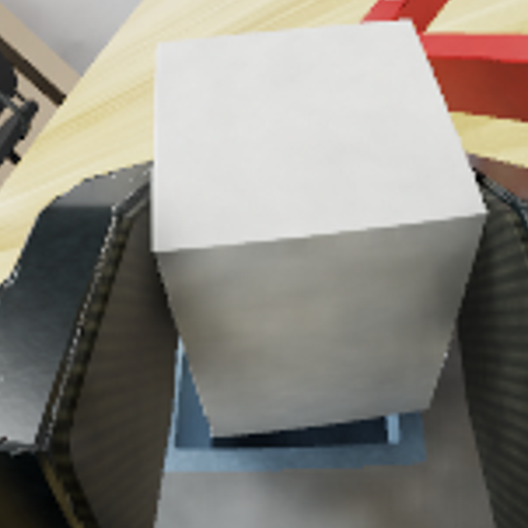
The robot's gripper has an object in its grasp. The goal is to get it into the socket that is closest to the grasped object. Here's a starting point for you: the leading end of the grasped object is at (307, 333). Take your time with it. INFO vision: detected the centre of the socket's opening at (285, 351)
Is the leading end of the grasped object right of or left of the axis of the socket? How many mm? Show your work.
Leading end at (307, 333), socket at (285, 351)
Gap along the axis ≈ 2.5 mm
Pushed straight in, it lands at (308, 341)
Its miss has a component of 24.2 px right
Scale that way ≈ 6.5 px/mm
Offset = 24.2 / 6.5 = 3.7 mm
So: Right, 3.7 mm
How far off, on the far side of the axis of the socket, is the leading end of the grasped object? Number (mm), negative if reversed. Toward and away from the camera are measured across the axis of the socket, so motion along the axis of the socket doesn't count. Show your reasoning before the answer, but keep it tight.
Leading end at (307, 333), socket at (285, 351)
Gap along the axis ≈ 2.5 mm
Pushed straight in, it lands at (308, 341)
Its miss has a component of 6.9 px farther from the camera
Scale that way ≈ 5.51 px/mm
Offset = 6.9 / 5.51 = 1.3 mm
So: 1.3
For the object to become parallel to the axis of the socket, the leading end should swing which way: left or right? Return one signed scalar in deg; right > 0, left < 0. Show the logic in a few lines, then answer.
Leading end at (307, 333)
30 mm back along its center line: (304, 208)
If it were straight, that would be at (290, 201)
The difference has a component of 12.4 px right
At about 8.37 px/mm, that's 12.4 / 8.37 = 1.5 mm
Its rear end leans asin(1.5 / 30) = 3° that way, so its leading end points left
So: 3
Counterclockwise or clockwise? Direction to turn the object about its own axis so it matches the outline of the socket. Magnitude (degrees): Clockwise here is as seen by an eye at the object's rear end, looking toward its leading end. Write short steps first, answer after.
Across its leading end, its midline runs from (205, 344) to (406, 319)
Matched to the socket, that would run from (205, 334) to (408, 329)
So it's rolled about 7° counterclockwise
So: Clockwise, 7°
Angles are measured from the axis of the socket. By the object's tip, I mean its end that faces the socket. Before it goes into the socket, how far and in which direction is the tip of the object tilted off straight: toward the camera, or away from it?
2° away from the camera
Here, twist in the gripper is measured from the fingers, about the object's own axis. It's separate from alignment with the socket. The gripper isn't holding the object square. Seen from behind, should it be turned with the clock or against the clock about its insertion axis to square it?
It should be turned with the clock.
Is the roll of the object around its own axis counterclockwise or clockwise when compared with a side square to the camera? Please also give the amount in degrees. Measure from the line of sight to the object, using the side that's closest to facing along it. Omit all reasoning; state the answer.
Counterclockwise, 7°
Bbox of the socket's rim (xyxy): [173, 262, 400, 449]
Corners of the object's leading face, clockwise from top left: (200, 262), (386, 240), (429, 409), (212, 438)
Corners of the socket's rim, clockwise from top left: (190, 272), (382, 262), (400, 442), (173, 449)
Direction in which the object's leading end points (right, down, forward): [0.01, 0.70, 0.71]
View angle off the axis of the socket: 31°
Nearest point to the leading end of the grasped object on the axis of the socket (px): (283, 343)
